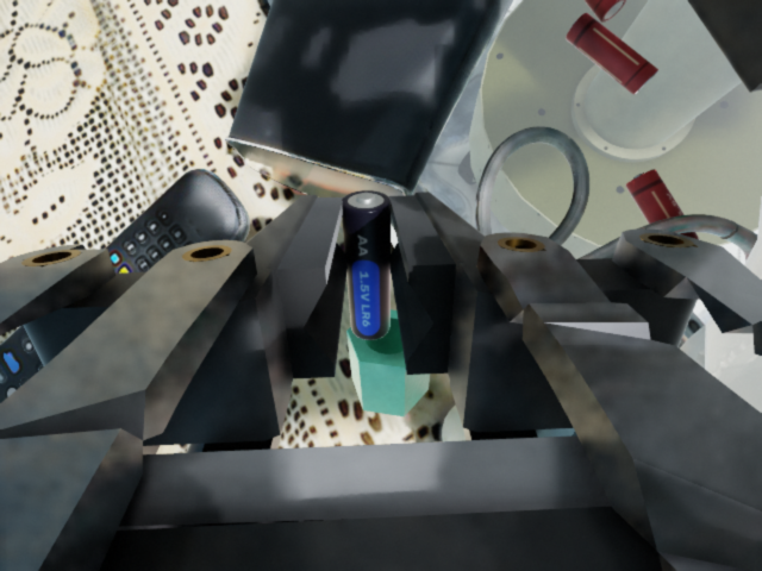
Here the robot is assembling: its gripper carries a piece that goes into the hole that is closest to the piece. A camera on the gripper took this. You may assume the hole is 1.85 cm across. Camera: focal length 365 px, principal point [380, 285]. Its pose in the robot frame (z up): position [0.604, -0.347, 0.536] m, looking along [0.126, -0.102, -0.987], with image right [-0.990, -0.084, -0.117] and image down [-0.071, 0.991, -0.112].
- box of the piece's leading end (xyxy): [351, 314, 390, 341]
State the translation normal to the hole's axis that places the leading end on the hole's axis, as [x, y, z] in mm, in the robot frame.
[-6.2, -2.2, -2.2]
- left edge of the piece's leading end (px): [351, 327]
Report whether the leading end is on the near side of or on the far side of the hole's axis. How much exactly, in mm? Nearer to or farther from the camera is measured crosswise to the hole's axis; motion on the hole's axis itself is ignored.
near side, 2.0 mm
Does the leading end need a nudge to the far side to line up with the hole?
yes
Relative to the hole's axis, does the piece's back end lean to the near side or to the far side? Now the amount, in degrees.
far side, 1°
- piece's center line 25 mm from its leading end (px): [368, 270]
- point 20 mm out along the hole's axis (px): [388, 294]
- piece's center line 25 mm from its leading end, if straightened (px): [367, 271]
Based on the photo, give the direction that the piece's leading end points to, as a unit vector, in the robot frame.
[0.01, 0.72, -0.69]
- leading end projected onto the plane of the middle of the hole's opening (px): [371, 339]
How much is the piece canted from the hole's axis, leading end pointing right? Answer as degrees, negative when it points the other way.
-1
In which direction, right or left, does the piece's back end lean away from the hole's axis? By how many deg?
right, 1°
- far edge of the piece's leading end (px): [370, 314]
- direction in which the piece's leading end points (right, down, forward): [0.01, 0.79, 0.61]
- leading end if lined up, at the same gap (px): [388, 322]
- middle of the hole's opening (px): [388, 335]
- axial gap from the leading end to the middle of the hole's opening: 6.6 mm
